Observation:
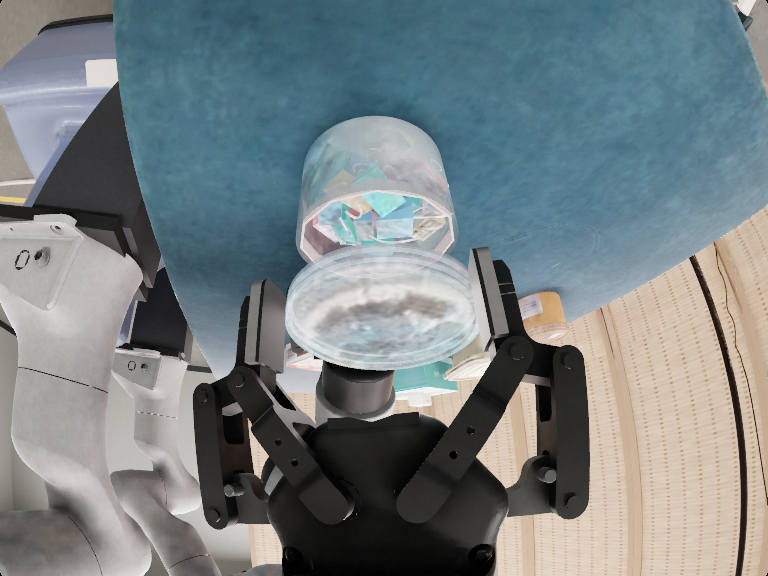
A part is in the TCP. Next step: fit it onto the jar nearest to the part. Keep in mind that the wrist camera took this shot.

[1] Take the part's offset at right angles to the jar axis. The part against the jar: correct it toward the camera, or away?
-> away
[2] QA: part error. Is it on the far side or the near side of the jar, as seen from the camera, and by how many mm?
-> Near side, 4 mm
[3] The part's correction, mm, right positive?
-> -1 mm
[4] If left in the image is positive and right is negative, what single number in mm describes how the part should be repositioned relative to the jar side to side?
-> +1 mm
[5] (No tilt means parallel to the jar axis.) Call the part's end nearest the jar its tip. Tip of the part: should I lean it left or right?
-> Left.
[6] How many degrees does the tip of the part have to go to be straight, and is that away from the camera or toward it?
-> 11.7°, toward the camera
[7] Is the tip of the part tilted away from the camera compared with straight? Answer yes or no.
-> yes
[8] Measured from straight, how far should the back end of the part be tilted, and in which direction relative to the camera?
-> 11.7°, away from the camera
